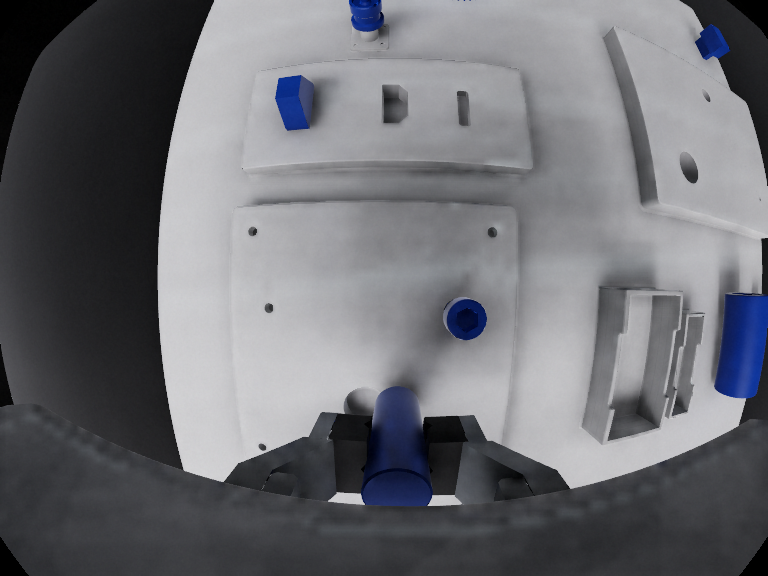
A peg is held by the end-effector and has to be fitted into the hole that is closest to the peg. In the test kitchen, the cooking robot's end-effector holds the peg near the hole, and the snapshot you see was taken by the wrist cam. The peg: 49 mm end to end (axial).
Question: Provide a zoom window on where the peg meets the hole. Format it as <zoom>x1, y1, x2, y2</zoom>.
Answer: <zoom>270, 340, 440, 510</zoom>
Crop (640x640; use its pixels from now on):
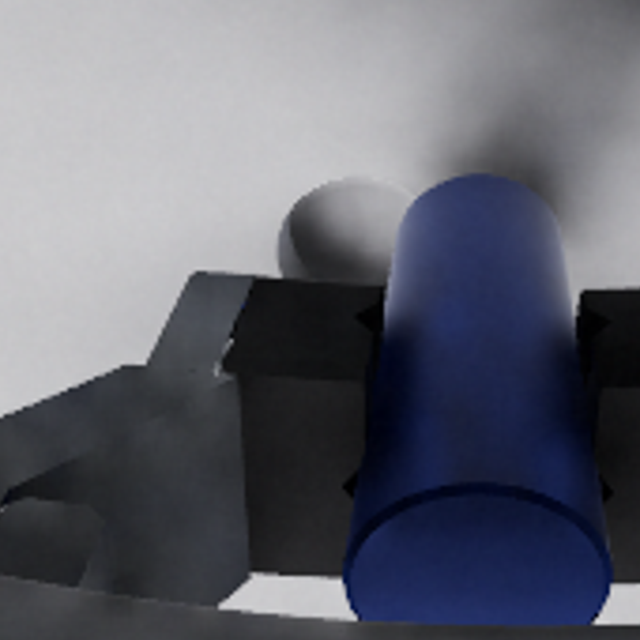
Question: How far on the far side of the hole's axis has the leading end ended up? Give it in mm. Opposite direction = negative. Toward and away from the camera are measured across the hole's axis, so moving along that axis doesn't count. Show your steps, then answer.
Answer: Leading end at (479, 248), hole at (361, 256)
Gap along the axis ≈ 4.7 mm
Pushed straight in, it lands at (479, 229)
Its miss has a component of 42.5 px towards the camera
Scale that way ≈ 8.93 px/mm
Offset = 42.5 / 8.93 = 4.8 mm
Final answer: -4.8
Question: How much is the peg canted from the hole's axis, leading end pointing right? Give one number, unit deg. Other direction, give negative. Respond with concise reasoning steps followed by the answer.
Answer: Leading end at (479, 248)
30 mm back along its center line: (478, 419)
If it were straight, that would be at (475, 408)
The difference has a component of 4.7 px right
At about 13.71 px/mm, that's 4.7 / 13.71 = 0.3 mm
Its rear end leans asin(0.3 / 30) = 1° that way, so its leading end points left
Final answer: -1
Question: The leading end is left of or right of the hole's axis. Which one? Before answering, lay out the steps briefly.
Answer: Leading end at (479, 248), hole at (361, 256)
Gap along the axis ≈ 4.7 mm
Pushed straight in, it lands at (479, 229)
Its miss has a component of 112.9 px right
Scale that way ≈ 9.98 px/mm
Offset = 112.9 / 9.98 = 11.3 mm
Final answer: Right
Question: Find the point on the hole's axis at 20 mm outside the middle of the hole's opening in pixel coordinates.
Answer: (338, 349)
